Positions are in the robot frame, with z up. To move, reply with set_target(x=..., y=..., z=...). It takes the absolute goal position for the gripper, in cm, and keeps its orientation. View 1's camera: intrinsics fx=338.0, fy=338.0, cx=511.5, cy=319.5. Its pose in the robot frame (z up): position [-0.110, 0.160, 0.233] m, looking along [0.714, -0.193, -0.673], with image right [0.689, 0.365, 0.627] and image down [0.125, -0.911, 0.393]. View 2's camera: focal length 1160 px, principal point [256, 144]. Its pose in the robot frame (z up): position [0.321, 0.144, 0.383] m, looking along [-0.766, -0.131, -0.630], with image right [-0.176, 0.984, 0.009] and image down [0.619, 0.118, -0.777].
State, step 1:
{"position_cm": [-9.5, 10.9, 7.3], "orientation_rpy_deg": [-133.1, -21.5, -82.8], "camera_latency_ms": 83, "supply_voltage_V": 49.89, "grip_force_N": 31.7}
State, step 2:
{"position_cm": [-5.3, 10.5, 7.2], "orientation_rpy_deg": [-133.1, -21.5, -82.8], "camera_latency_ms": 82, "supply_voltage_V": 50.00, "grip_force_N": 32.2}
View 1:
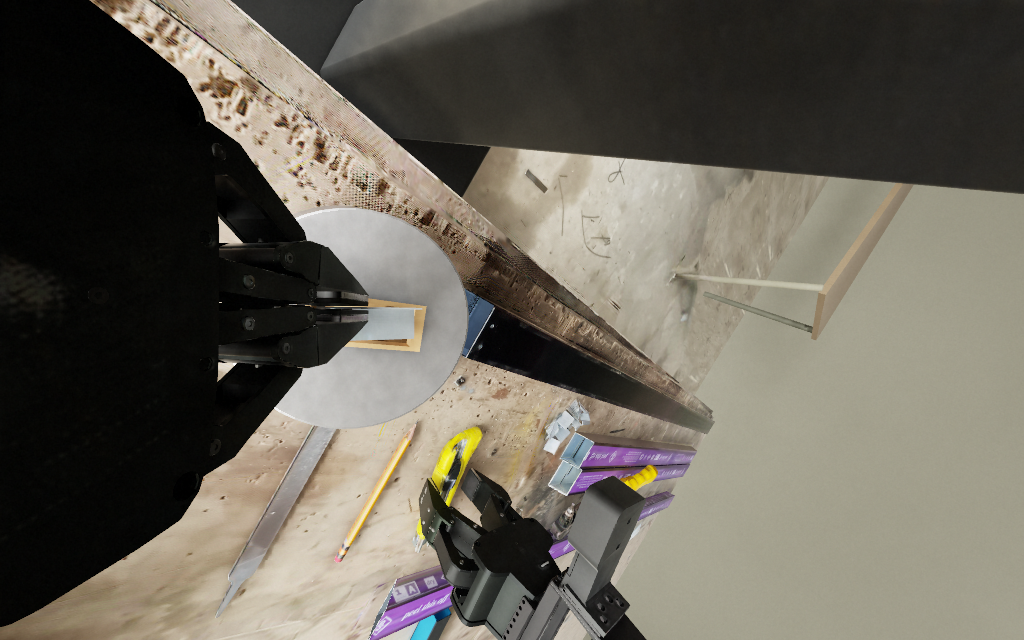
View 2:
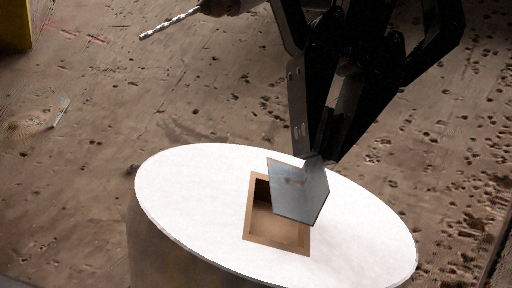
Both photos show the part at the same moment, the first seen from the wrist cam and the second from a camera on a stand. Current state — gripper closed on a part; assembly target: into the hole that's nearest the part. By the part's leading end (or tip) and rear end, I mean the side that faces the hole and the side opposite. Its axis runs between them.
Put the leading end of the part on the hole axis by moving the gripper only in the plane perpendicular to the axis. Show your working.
Now at [-5.3, 10.5, 7.2]
Move by [-0.1, -0.1, 0.0]
x: -5.3 - 0.1 = -5.4
y: 10.5 - 0.1 = 10.4
z: 7.2 + 0.0 = 7.2
Answer: set_target(x=-5.4, y=10.4, z=7.2)

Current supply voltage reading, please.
50.00 V
